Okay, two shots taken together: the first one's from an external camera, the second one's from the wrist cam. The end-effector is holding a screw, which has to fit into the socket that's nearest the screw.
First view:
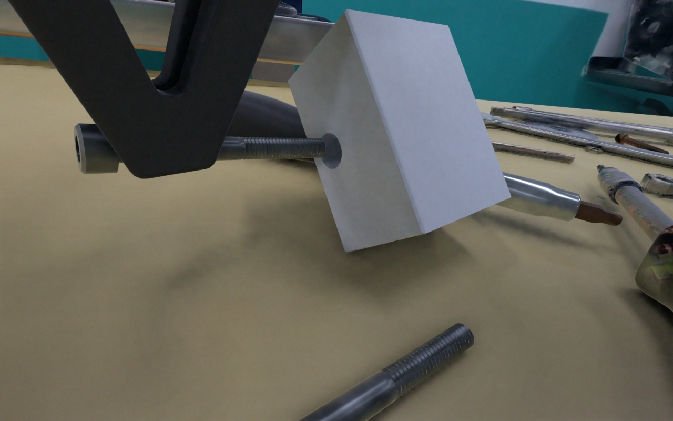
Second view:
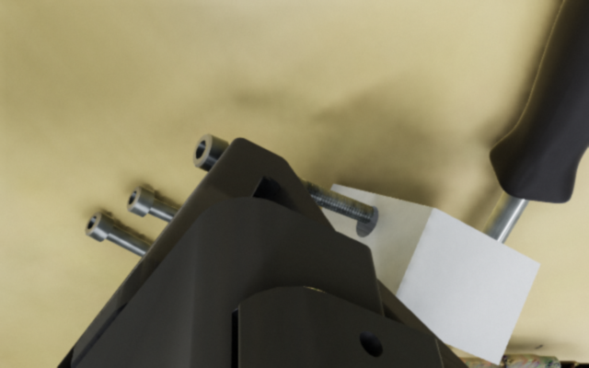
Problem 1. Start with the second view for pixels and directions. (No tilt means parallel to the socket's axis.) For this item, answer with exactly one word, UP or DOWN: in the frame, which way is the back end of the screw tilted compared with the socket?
DOWN
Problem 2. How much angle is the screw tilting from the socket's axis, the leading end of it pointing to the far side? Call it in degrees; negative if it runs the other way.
+5
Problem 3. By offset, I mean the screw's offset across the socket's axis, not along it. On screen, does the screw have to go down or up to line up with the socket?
Down
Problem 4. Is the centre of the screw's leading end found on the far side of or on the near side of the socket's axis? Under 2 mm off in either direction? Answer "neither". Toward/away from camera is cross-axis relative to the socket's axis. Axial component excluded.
neither
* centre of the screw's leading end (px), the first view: (321, 148)
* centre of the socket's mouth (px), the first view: (330, 151)
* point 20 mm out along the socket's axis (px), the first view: (261, 161)
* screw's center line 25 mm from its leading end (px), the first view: (230, 148)
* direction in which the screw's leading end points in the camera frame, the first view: [0.75, -0.12, 0.65]
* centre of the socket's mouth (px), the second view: (367, 221)
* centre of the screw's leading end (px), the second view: (369, 215)
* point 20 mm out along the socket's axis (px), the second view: (308, 192)
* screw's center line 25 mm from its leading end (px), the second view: (294, 186)
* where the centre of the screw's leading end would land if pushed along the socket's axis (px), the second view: (372, 217)
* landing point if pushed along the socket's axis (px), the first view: (325, 147)
